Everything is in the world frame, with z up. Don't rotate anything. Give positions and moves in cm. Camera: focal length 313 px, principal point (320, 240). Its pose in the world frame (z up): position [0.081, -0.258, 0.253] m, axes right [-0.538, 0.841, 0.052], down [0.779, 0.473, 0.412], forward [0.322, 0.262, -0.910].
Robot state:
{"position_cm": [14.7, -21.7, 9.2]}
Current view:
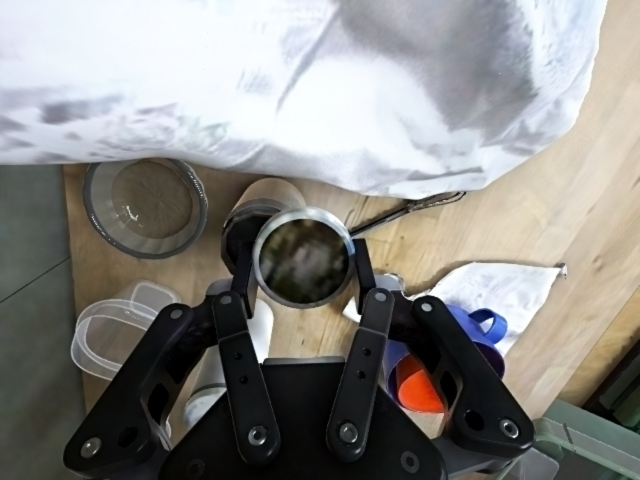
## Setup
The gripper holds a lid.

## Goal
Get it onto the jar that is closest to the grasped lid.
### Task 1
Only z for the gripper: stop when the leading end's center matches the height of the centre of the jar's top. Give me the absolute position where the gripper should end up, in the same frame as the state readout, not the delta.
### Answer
[14.7, -21.7, 7.7]
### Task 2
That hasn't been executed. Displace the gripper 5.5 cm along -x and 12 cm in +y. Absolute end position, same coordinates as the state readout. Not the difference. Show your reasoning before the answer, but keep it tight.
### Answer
Now at [14.7, -21.7, 9.2]
Move by [-5.5, 12.0, 0.0]
x: 14.7 - 5.5 = 9.2
y: -21.7 + 12.0 = -9.7
z: 9.2 + 0.0 = 9.2
=> [9.2, -9.7, 9.2]
